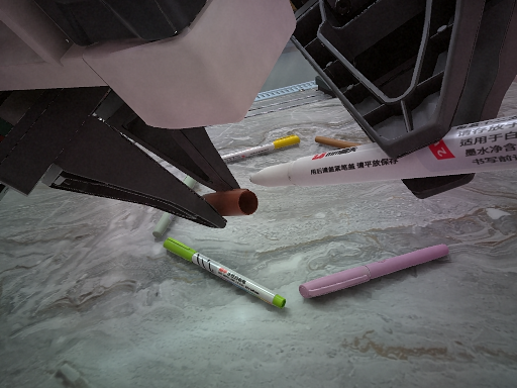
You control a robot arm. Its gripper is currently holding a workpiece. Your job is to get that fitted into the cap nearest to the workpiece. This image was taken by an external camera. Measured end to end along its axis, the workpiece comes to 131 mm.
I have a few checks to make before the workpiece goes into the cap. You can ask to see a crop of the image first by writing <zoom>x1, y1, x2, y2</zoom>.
<zoom>190, 120, 300, 230</zoom>
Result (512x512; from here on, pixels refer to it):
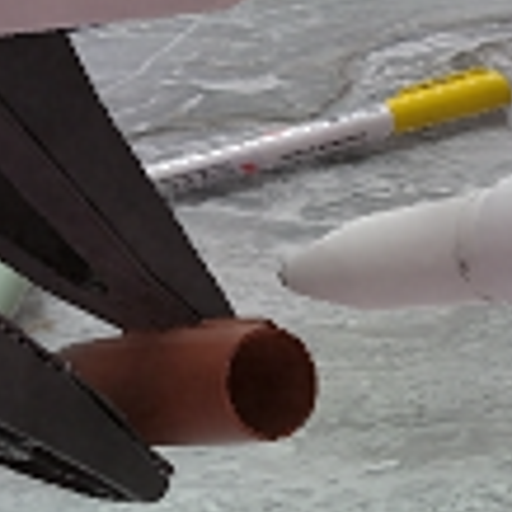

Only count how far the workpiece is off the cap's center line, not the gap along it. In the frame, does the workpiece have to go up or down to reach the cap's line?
It has to go down in the frame.

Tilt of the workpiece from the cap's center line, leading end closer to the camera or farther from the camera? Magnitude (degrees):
1° closer

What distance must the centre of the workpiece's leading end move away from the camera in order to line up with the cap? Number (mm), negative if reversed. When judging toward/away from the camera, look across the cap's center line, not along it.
2
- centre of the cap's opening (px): [271, 383]
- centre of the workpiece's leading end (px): [284, 276]
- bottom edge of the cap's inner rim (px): [276, 434]
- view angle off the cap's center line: 33°
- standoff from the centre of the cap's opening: 7 mm
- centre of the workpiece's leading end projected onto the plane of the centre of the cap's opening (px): [239, 283]
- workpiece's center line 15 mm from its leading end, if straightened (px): [386, 261]
